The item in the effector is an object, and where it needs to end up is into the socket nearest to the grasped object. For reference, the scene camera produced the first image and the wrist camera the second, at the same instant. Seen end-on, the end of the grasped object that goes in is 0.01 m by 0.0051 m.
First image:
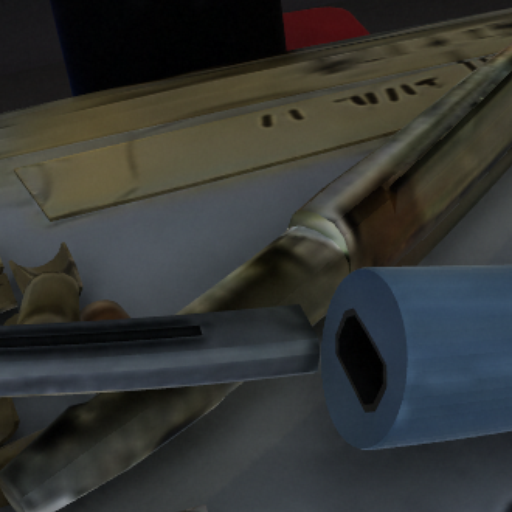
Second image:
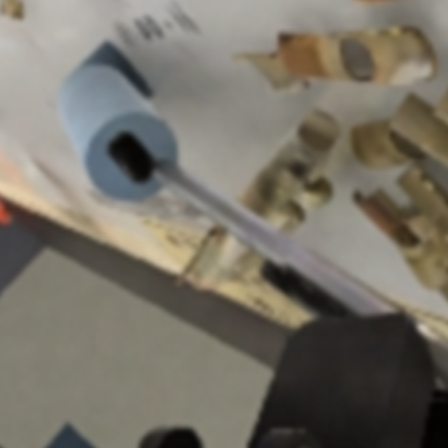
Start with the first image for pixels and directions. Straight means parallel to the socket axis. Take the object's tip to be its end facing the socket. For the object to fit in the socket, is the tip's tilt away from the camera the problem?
No
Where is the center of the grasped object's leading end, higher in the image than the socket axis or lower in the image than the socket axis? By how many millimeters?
Higher, 2.7 mm
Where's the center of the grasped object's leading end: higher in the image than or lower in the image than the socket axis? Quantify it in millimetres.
Higher, 2.7 mm
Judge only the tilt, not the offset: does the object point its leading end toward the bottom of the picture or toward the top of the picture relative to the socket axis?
Up
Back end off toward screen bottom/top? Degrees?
Toward screen bottom, 4.2°
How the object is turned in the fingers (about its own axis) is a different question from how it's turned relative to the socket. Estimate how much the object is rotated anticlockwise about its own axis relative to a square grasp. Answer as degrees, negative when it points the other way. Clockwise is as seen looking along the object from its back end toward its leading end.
+5.6
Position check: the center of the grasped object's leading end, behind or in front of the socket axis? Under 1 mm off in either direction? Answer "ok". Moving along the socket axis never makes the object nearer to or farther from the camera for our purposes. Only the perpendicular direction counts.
Behind
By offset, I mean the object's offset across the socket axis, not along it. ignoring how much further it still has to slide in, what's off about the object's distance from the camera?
it's too far
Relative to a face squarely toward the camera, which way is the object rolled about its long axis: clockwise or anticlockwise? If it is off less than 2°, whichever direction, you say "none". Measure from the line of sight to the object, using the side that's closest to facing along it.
Clockwise
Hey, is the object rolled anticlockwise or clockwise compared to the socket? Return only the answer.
Anticlockwise
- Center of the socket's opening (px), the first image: x=359, y=359
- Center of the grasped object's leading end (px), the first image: x=306, y=338
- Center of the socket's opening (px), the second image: x=133, y=158
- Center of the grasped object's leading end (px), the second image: x=172, y=176
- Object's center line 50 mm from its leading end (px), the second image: x=286, y=254
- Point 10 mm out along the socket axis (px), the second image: x=143, y=173
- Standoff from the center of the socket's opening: 2.7 mm
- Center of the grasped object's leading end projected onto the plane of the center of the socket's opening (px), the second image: x=169, y=172
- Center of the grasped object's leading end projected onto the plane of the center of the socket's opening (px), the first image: x=326, y=337
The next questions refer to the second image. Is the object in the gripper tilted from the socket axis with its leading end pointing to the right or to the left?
Left
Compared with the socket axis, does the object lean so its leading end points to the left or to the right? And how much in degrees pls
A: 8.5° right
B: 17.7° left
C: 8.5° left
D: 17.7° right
C
